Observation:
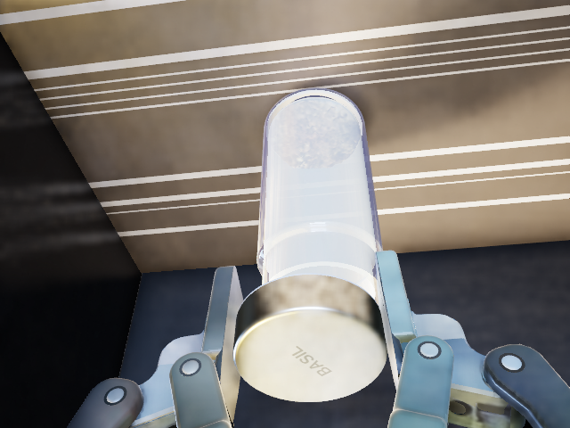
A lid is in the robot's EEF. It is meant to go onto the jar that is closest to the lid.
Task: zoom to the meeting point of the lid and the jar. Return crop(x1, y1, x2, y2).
crop(170, 130, 440, 400)
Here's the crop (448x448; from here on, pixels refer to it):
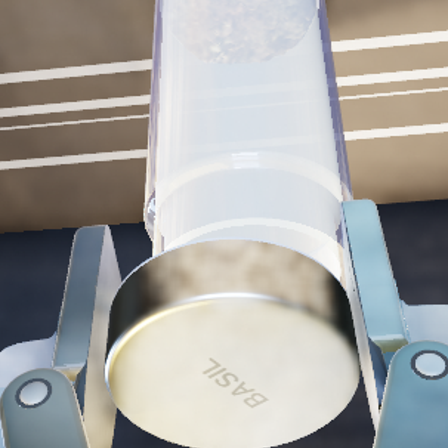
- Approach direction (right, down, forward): [0.01, -0.75, 0.66]
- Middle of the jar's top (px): (249, 227)
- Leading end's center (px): (229, 320)
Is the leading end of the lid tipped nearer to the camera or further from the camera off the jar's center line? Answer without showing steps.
Further
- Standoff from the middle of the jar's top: 24 mm
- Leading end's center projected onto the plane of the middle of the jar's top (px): (227, 215)
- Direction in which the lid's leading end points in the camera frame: [0.01, -0.63, 0.78]
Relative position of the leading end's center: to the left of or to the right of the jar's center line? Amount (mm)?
4 mm left
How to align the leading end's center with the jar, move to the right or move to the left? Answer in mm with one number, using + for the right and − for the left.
4
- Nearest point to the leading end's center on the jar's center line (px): (254, 331)
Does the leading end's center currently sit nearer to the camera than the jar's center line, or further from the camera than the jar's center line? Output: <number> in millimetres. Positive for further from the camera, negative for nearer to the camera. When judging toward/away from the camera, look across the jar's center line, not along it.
-4
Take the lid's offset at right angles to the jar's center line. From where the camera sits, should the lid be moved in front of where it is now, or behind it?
behind
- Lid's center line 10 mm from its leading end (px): (231, 364)
